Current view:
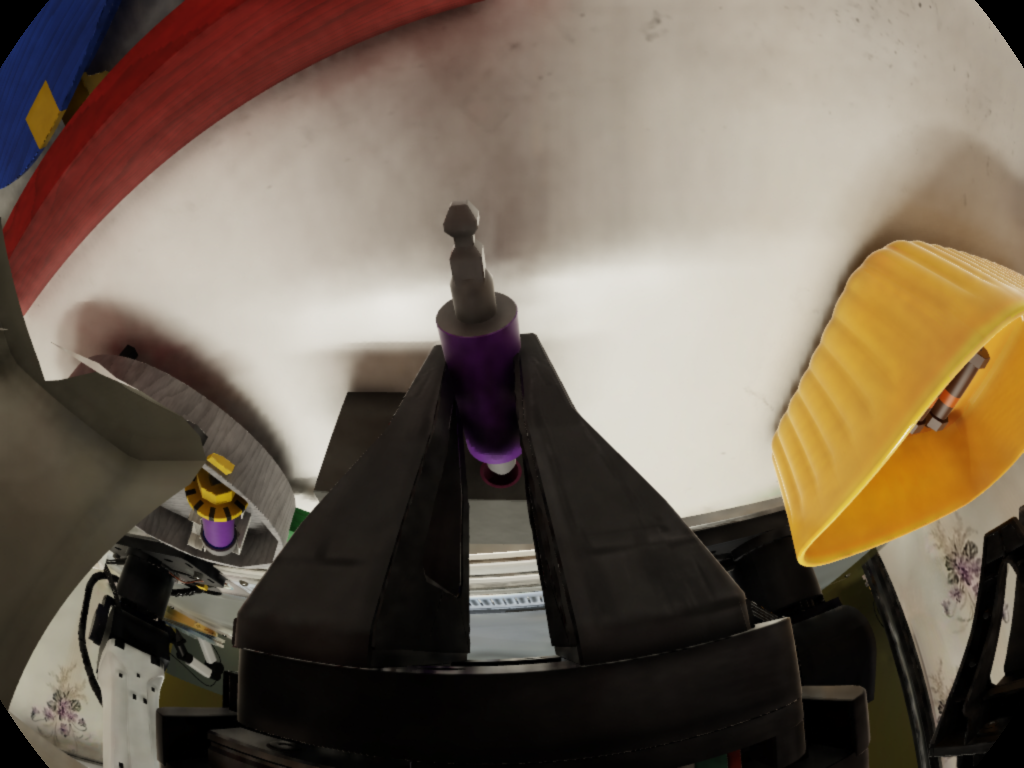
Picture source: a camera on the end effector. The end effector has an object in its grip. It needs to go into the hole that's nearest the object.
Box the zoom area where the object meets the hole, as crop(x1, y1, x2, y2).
crop(440, 400, 580, 540)
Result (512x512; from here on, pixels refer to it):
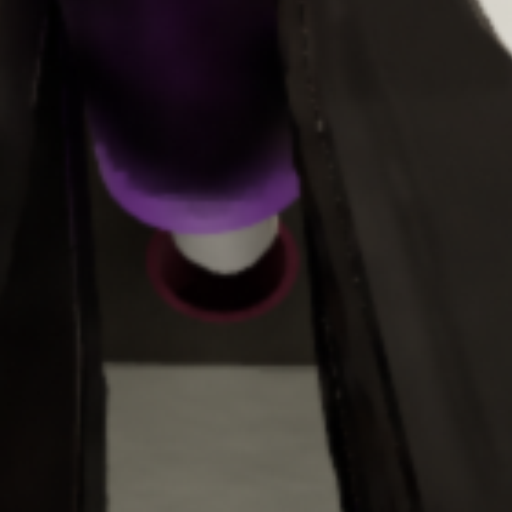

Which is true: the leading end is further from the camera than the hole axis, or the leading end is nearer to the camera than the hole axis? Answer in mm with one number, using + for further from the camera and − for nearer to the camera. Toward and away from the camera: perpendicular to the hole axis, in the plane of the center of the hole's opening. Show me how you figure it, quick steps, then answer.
Leading end at [228, 244], hole at [222, 258]
Gap along the axis ≈ 6.0 mm
Pushed straight in, it lands at [227, 283]
Its miss has a component of 24.8 px nearer to the camera
Scale that way ≈ 9.07 px/mm
Offset = 24.8 / 9.07 = 2.7 mm
=> -2.7

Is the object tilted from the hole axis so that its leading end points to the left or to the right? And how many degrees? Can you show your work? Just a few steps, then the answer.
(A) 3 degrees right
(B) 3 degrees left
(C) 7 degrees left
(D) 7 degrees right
Leading end at [228, 244]
20 mm back along its center line: [202, 95]
If it were straight, that would be at [232, 90]
The difference has a component of 29.7 px to the left
At about 13.13 px/mm, that's 29.7 / 13.13 = 2.3 mm
Its rear end leans asin(2.3 / 20) = 7° that way, so its leading end points to the right
=> D
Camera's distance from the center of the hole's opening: 13.8 cm
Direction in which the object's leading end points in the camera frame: [0.08, 0.72, 0.69]
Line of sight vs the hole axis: 35 degrees
